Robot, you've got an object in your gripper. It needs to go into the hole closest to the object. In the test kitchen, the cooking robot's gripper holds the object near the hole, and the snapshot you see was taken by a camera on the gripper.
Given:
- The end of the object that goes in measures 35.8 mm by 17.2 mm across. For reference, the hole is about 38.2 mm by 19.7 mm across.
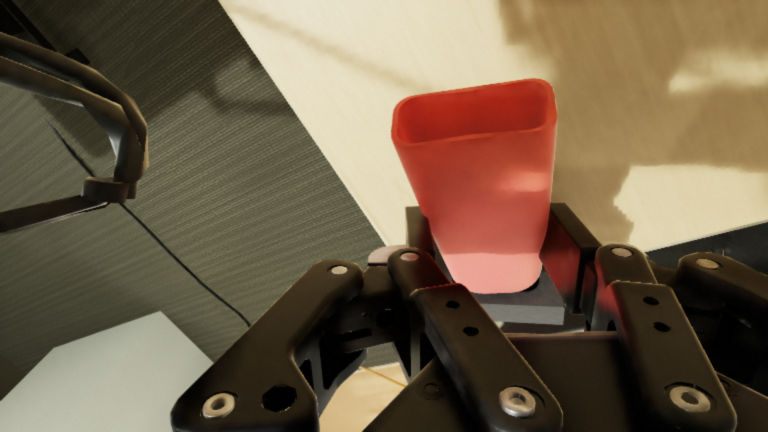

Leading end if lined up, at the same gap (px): [494, 268]
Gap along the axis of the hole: 2.3 mm
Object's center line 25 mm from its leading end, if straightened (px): [492, 252]

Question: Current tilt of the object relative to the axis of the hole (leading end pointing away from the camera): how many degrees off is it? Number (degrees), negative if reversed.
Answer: 0.6
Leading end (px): [497, 278]
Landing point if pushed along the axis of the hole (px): [497, 280]
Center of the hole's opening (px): [494, 270]

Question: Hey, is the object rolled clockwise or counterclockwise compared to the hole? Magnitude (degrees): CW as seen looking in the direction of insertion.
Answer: 4.7° counterclockwise

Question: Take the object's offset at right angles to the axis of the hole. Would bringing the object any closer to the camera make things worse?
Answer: Yes

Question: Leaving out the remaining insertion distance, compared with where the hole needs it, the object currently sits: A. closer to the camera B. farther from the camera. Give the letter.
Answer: A
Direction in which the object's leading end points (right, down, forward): [0.26, 0.52, 0.81]
